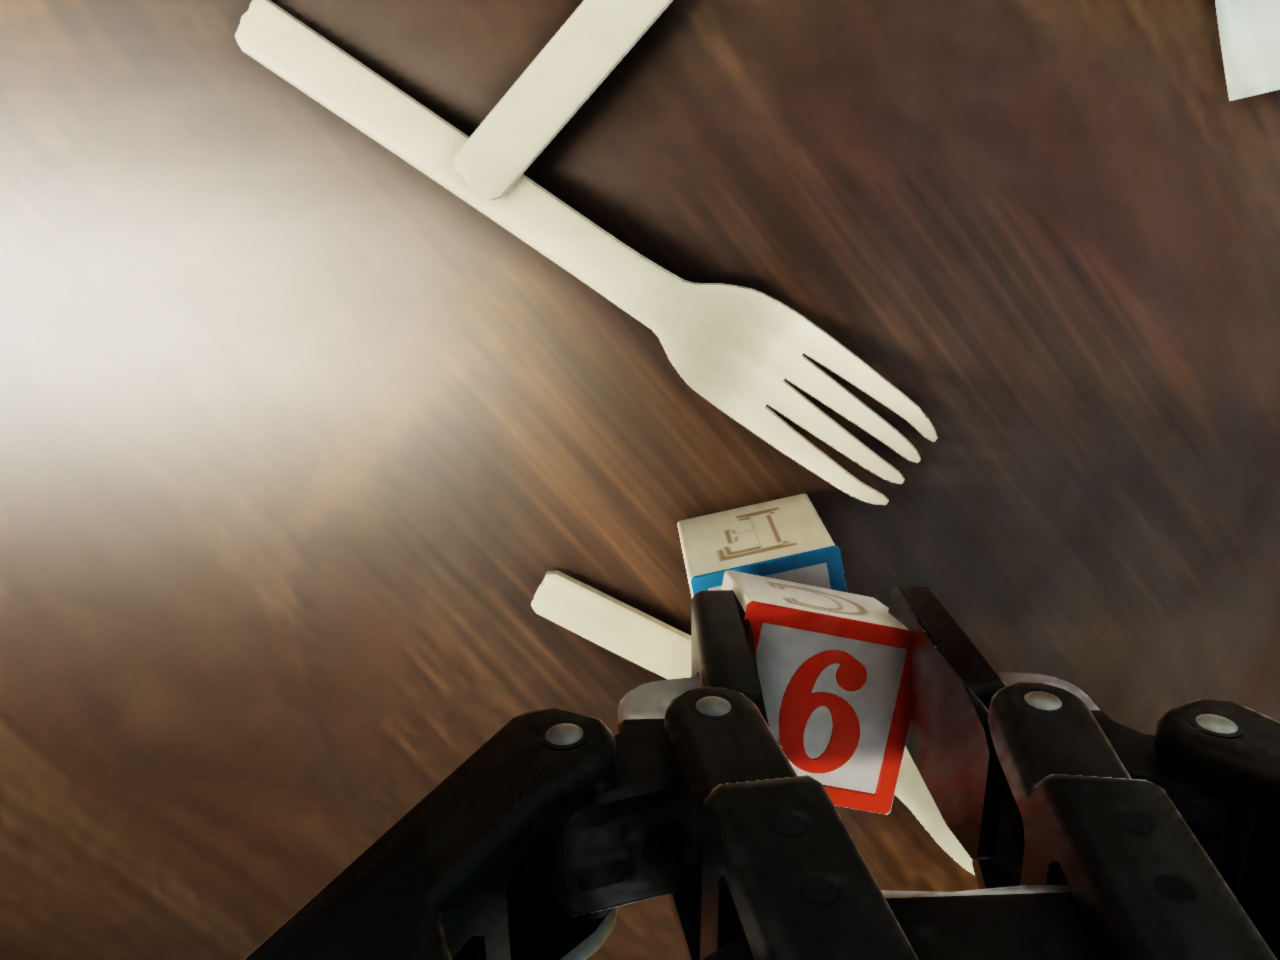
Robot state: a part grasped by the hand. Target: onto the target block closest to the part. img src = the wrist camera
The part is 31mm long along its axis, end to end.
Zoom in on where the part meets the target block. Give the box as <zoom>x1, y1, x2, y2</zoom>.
<zoom>570, 420, 960, 810</zoom>
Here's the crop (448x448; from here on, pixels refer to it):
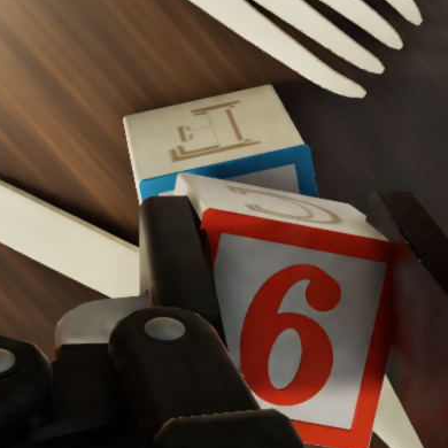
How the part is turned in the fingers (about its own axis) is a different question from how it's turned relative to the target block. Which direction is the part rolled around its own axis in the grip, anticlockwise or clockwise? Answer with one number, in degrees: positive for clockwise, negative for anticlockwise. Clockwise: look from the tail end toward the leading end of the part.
+11
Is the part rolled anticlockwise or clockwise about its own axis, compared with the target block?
Clockwise
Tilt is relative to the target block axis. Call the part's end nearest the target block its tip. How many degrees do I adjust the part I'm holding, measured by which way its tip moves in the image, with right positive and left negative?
4°
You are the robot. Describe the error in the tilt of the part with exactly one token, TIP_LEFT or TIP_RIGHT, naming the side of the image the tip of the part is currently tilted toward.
TIP_LEFT
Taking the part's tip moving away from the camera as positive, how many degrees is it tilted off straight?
13°
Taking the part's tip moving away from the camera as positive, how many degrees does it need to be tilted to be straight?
-13°
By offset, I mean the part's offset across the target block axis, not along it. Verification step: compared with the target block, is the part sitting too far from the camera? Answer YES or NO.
YES
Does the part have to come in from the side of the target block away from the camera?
Yes
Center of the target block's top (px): (236, 240)
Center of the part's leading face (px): (246, 276)
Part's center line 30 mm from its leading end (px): (282, 332)
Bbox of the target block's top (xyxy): [132, 144, 336, 331]
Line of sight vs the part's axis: 17 degrees
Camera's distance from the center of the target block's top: 19.6 cm
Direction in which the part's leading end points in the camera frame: [-0.02, -0.07, 1.00]
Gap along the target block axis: 7.6 mm
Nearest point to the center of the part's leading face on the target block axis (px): (243, 261)
